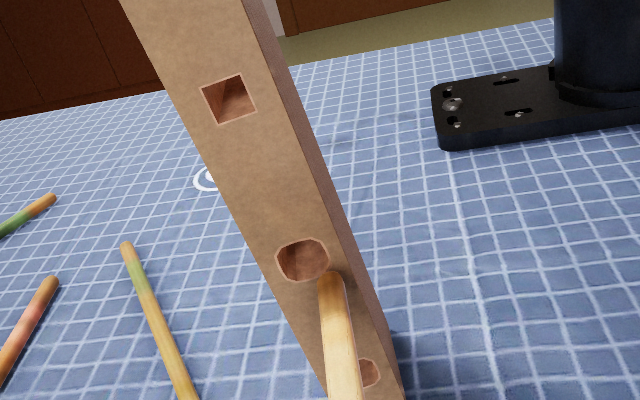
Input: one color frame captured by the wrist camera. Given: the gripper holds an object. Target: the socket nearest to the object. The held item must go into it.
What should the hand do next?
Swing the object's back end 9 degrees away from the camera, pivoting on its leading end. Move the object 6.5 mm left and 5.8 mm toward the camera. Then slide it straight in.
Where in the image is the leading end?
[330, 279]
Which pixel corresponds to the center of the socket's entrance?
[303, 260]
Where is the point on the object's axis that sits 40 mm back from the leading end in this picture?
[344, 382]
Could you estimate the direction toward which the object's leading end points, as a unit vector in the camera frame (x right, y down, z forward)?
[-0.06, -0.40, 0.91]
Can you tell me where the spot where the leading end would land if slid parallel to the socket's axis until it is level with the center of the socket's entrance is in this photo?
[329, 274]
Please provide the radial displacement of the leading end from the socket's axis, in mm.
8.7 mm
